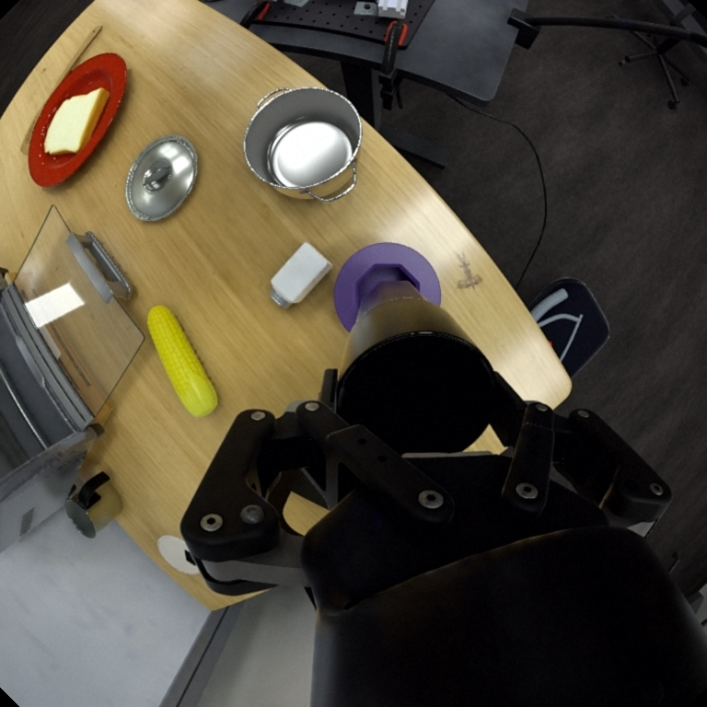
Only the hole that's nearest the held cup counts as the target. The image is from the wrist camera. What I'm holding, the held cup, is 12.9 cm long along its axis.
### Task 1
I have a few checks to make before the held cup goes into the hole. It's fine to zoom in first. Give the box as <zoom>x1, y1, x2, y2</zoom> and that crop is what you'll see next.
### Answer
<zoom>250, 210, 520, 480</zoom>
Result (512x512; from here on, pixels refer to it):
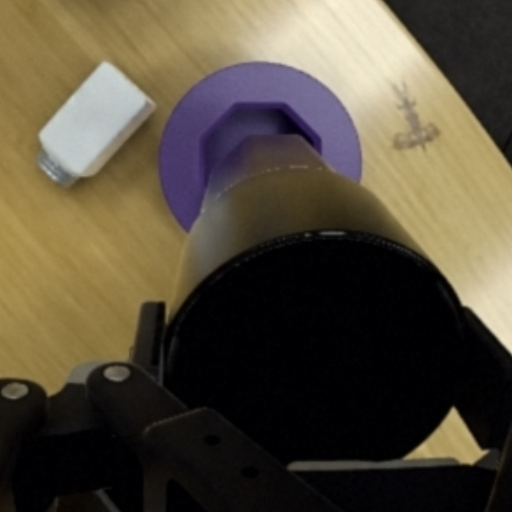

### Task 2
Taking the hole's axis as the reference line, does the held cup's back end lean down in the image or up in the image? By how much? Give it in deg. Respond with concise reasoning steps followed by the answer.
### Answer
Leading end at (272, 192)
50 mm back along its center line: (285, 241)
If it were straight, that would be at (278, 200)
The difference has a component of 42.1 px down in the image
At about 2.93 px/mm, that's 42.1 / 2.93 = 14.4 mm
Its back end leans asin(14.4 / 50) = 17° that way, so its leading end points up in the image
=> down, 17°

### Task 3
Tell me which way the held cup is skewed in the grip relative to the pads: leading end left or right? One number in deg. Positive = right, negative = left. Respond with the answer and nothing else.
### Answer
+1

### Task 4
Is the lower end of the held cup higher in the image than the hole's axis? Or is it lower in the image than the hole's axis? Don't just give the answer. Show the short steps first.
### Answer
Leading end at (272, 192), hole at (260, 163)
Gap along the axis ≈ 48.5 mm
Pushed straight in, it lands at (267, 187)
Its miss has a component of 24.1 px down in the image
Scale that way ≈ 2.04 px/mm
Offset = 24.1 / 2.04 = 11.8 mm
=> lower

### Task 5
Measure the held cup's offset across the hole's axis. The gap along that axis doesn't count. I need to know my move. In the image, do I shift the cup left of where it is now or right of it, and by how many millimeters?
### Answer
Left of it, 3.5 mm

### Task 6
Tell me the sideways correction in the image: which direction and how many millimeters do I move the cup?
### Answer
Left, 3.5 mm

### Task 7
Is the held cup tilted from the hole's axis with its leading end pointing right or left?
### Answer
left

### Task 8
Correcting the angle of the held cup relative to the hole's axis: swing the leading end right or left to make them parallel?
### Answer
right

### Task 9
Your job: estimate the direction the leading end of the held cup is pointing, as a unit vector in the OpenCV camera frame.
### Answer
[0.02, -0.45, 0.89]
